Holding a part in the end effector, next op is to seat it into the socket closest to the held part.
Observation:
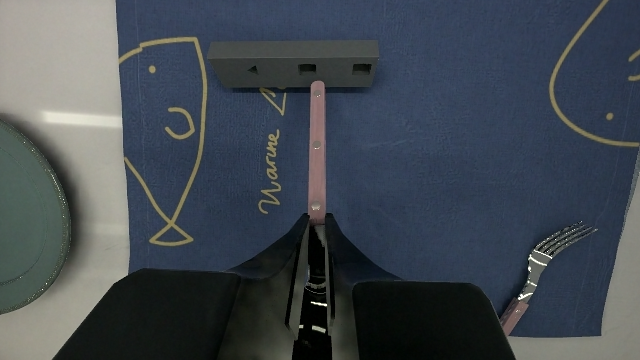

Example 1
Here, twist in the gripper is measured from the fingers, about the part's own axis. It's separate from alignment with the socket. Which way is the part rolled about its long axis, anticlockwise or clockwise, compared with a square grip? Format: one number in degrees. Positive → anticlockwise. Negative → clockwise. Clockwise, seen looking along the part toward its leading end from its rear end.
6

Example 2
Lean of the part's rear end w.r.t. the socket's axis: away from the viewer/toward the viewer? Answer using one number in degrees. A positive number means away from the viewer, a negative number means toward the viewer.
2

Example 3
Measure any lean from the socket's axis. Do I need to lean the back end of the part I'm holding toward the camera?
Yes.

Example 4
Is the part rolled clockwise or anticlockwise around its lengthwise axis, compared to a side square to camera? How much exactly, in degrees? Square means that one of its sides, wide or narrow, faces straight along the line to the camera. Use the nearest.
8 degrees anticlockwise

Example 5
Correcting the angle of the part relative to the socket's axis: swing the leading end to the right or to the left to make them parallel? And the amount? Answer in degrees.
1 degree right

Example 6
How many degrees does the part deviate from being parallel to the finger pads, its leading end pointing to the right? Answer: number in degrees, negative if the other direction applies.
-1

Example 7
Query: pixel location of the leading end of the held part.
(318, 83)

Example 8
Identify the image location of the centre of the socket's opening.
(307, 70)

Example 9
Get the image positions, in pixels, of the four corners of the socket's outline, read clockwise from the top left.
(297, 64), (315, 63), (316, 75), (299, 75)

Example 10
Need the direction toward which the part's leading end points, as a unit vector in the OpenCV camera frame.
[0.01, -0.95, 0.31]

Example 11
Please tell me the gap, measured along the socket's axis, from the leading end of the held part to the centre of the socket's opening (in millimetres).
14

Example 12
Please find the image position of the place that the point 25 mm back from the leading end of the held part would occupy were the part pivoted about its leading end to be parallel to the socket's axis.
(317, 108)

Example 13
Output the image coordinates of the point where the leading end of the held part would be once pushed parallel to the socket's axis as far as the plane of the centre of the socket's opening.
(318, 70)

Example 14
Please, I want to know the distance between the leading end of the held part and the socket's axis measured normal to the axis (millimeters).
10
